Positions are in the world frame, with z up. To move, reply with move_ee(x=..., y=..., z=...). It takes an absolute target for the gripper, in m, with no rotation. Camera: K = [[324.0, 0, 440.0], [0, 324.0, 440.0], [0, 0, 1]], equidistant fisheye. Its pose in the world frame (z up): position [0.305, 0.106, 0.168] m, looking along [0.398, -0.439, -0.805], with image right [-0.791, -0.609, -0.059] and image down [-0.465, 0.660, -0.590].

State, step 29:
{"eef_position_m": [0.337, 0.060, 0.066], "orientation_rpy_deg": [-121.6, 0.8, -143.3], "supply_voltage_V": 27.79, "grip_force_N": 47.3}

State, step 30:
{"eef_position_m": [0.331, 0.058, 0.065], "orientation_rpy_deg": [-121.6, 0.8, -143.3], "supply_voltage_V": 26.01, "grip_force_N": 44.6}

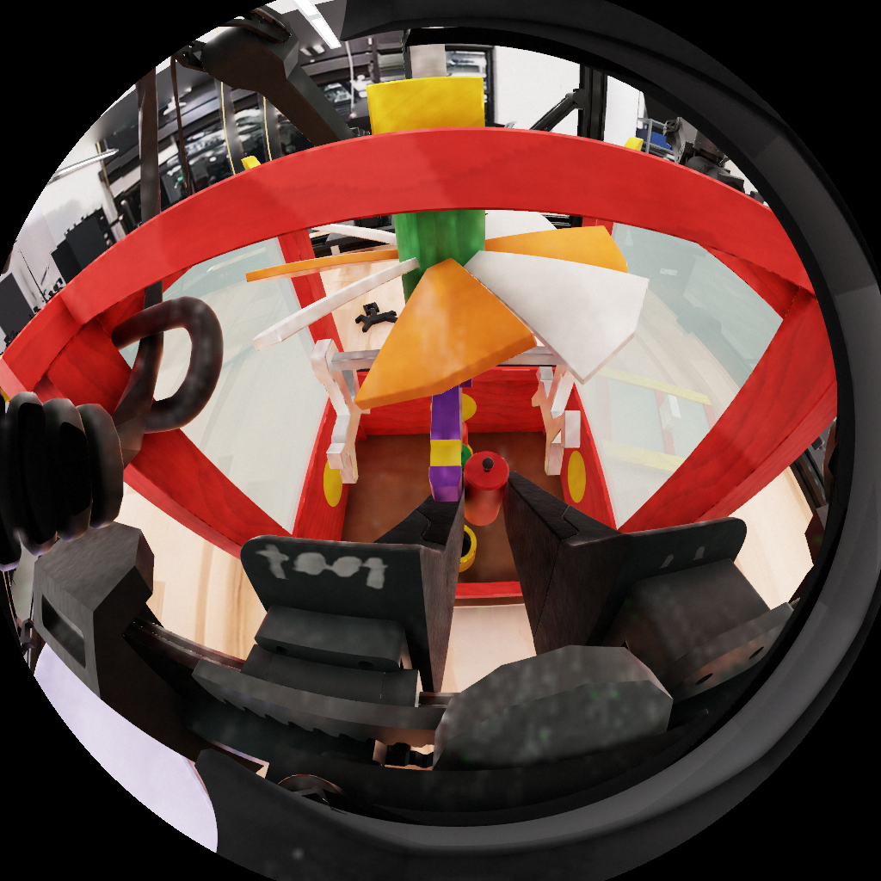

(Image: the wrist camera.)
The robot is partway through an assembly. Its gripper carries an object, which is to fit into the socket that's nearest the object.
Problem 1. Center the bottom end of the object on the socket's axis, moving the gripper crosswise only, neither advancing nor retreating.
move_ee(x=0.336, y=0.069, z=0.065)
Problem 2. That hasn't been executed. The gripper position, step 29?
[0.337, 0.060, 0.066]
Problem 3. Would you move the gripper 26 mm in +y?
move_ee(x=0.331, y=0.084, z=0.065)
